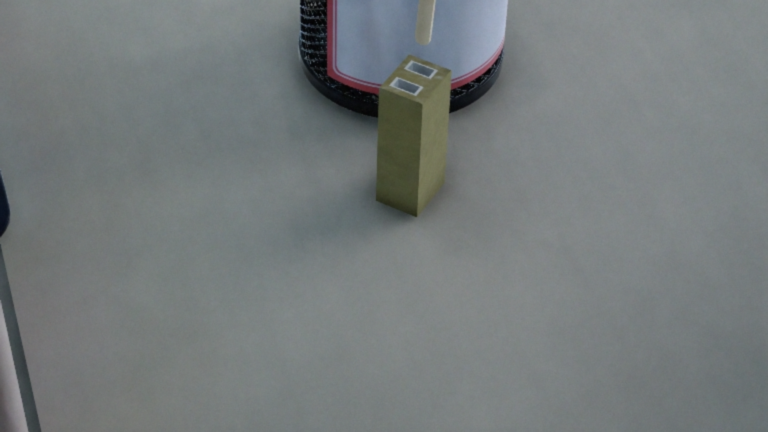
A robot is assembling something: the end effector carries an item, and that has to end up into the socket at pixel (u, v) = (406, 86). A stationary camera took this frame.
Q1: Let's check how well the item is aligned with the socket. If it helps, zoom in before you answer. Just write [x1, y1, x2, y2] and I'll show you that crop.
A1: [330, 0, 460, 130]
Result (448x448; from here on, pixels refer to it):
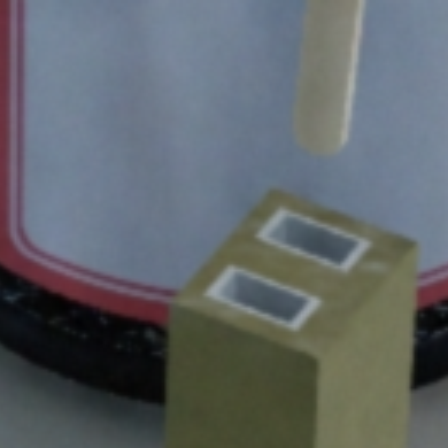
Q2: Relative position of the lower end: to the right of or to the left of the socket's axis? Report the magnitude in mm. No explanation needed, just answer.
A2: 4.9 mm right
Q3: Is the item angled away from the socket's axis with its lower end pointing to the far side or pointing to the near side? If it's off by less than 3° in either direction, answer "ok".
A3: near side
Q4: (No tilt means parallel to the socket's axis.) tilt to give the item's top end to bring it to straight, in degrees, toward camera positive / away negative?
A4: +7°
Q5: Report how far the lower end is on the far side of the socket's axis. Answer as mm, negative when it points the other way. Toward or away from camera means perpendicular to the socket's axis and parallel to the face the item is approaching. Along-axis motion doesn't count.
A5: 13.0
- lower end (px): [317, 153]
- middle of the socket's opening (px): [263, 297]
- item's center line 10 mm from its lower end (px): [327, 69]
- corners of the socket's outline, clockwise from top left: [236, 271], [310, 299], [290, 323], [215, 295]
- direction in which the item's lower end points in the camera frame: [-0.09, 0.79, 0.61]
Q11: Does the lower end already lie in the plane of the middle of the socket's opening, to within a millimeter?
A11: no
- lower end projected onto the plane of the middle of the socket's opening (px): [314, 218]
